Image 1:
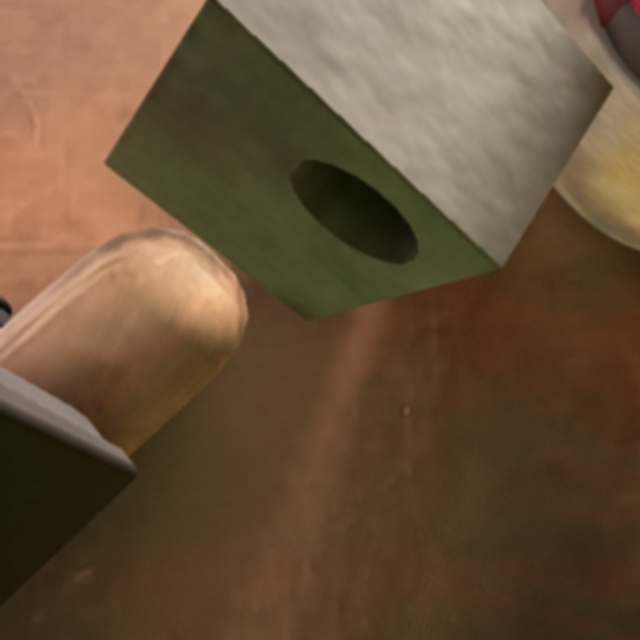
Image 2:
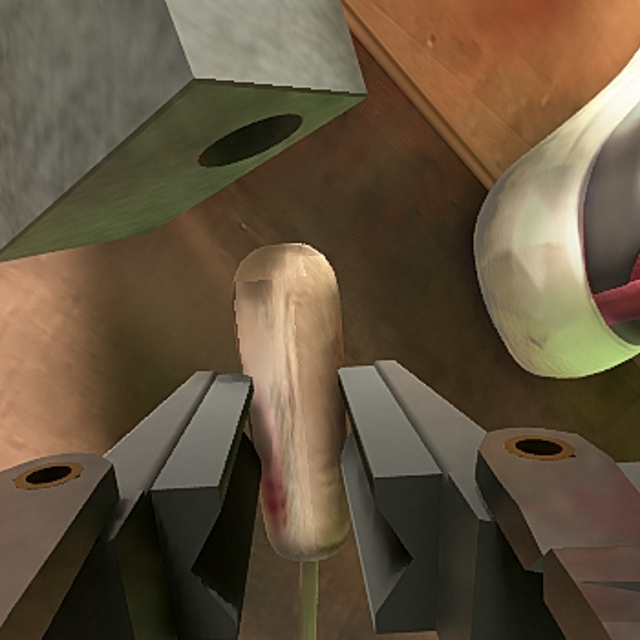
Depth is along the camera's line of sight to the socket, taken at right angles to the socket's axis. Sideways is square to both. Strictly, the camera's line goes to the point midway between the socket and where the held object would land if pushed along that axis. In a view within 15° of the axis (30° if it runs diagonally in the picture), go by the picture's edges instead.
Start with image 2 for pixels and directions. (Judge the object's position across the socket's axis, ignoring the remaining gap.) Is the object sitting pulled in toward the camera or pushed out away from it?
Pulled in toward the camera, 15.3 mm.
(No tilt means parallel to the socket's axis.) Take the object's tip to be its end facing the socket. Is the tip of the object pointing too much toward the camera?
Yes
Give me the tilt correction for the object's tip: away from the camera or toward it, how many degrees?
Away from the camera, 2°
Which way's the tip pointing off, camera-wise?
Toward the camera.
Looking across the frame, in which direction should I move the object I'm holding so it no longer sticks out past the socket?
To the right.
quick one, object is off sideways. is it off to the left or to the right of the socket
to the left
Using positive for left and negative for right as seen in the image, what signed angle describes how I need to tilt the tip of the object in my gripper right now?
15°
